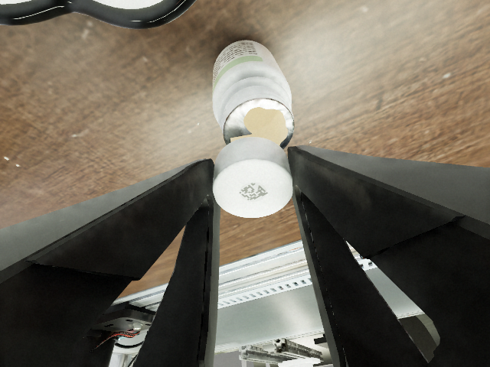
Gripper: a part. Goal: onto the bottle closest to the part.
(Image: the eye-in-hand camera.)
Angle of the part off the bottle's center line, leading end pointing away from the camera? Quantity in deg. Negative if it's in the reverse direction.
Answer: 5
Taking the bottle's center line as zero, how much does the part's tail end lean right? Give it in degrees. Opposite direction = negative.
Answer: -3
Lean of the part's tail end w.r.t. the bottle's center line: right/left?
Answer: left
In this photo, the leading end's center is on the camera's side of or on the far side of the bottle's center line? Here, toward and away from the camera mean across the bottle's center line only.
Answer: far side
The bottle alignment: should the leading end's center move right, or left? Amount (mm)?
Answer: right, 5 mm
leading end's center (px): (251, 169)
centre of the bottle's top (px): (259, 133)
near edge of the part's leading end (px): (244, 137)
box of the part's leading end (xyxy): [214, 136, 288, 195]
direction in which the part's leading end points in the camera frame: [-0.02, -0.66, 0.75]
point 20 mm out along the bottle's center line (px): (270, 177)
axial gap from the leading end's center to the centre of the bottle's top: 2 mm
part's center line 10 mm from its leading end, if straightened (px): (255, 190)
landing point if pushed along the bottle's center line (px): (250, 164)
